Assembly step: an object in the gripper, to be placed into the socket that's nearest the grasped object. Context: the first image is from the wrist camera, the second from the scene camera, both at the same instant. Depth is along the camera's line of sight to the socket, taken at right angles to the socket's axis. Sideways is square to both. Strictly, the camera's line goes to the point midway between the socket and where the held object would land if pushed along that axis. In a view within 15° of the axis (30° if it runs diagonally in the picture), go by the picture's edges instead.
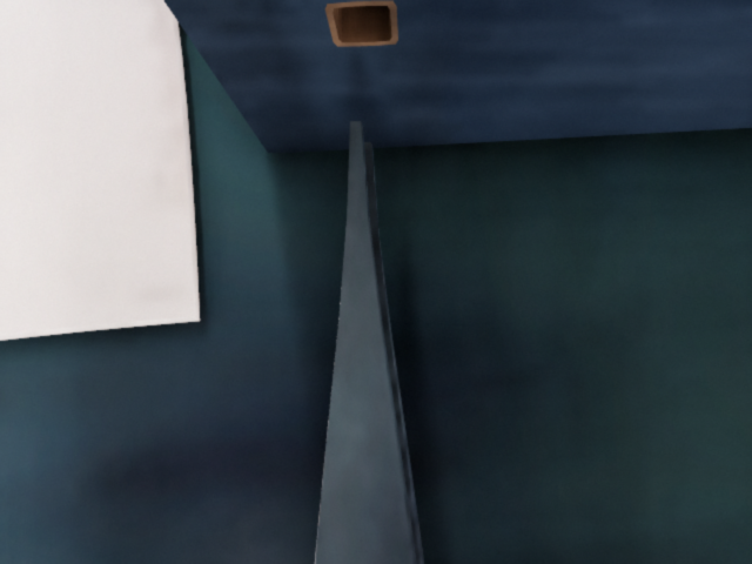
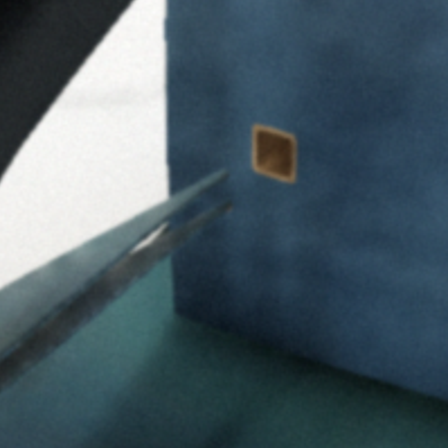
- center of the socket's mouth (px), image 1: (363, 25)
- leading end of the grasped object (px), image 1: (361, 133)
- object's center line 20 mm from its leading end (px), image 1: (365, 351)
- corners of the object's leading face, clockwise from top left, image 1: (348, 121), (361, 119), (373, 145), (362, 146)
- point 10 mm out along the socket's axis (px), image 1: (366, 125)
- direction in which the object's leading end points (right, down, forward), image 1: [-0.02, -0.97, 0.24]
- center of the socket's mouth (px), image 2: (274, 153)
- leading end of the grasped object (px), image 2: (227, 188)
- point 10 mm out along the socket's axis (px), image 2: (233, 185)
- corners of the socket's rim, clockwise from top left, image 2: (256, 128), (292, 137), (291, 178), (256, 169)
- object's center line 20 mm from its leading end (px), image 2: (132, 249)
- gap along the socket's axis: 1.1 cm
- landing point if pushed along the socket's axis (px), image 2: (271, 154)
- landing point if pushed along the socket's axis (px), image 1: (359, 26)
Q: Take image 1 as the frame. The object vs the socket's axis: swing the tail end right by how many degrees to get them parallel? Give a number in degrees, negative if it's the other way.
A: 0
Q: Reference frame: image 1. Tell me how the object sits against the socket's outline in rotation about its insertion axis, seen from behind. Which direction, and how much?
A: Counterclockwise, 9 degrees
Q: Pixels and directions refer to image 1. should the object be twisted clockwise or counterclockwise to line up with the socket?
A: clockwise
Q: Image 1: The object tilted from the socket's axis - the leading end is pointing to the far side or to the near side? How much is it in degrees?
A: 5° to the far side
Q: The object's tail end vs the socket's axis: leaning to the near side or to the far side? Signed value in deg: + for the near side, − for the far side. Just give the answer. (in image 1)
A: 5
